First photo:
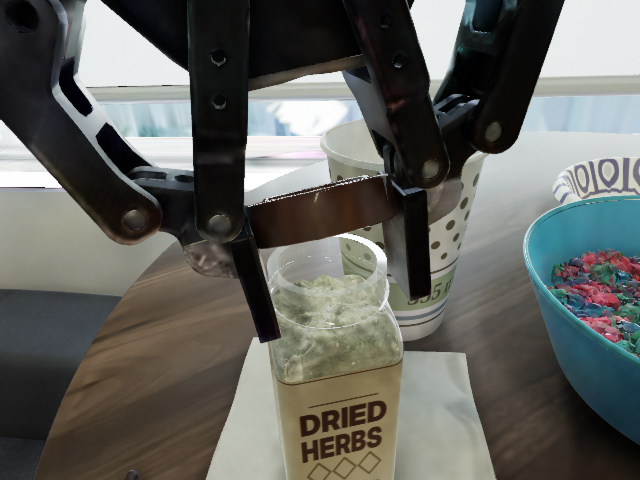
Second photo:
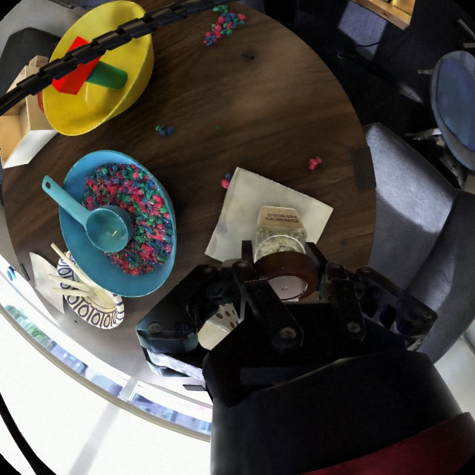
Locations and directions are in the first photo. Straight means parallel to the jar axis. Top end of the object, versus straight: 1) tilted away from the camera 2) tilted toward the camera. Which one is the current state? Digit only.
1
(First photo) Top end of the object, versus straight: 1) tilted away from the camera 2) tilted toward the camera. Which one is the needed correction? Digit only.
2
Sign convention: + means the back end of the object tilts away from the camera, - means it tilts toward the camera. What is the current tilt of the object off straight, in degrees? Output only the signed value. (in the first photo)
+22
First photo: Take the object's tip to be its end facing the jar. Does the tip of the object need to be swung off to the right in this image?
No.
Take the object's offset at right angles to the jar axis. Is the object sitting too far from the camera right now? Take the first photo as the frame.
No
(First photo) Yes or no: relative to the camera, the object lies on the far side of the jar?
No
